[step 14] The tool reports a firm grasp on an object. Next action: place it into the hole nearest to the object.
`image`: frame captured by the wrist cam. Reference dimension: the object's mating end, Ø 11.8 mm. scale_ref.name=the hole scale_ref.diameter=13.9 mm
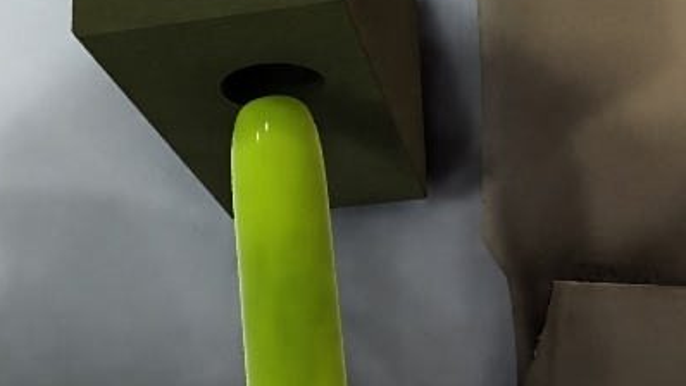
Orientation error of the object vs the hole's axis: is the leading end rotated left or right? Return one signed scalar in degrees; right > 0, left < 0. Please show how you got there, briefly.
Leading end at (272, 106)
30 mm back along its center line: (293, 334)
If it were straight, that would be at (276, 336)
The difference has a component of 16.7 px right
At about 8.35 px/mm, that's 16.7 / 8.35 = 2.0 mm
Its tail end leans asin(2.0 / 30) = 4° that way, so its leading end points left
So: -4
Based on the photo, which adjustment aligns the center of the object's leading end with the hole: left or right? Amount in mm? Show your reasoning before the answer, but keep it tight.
Leading end at (272, 106), hole at (274, 87)
Gap along the axis ≈ 4.1 mm
Pushed straight in, it lands at (271, 77)
Its miss has a component of 2.2 px left
Scale that way ≈ 7.77 px/mm
Offset = 2.2 / 7.77 = 0.3 mm
So: Right, 0.3 mm
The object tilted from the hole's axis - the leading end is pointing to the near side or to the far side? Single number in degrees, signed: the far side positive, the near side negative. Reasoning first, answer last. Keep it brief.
If it were straight, the object would be seen about 65° from end-on
It's seen about 65° from end-on
Its tail end leans 65 - 65 = 0°
So: 0
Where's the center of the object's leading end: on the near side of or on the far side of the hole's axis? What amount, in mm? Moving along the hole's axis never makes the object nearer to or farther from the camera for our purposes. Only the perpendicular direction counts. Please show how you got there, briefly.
Leading end at (272, 106), hole at (274, 87)
Gap along the axis ≈ 4.1 mm
Pushed straight in, it lands at (271, 77)
Its miss has a component of 9.8 px to the near side
Scale that way ≈ 3.41 px/mm
Offset = 9.8 / 3.41 = 2.9 mm
So: Near side, 2.9 mm
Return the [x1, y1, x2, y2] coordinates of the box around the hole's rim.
[220, 63, 327, 109]
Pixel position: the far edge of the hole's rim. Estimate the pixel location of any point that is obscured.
(274, 109)
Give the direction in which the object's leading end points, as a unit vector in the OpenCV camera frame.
[-0.09, -0.95, 0.31]
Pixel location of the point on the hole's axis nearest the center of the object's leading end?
(274, 116)
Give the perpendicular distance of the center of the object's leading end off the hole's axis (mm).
2.9 mm
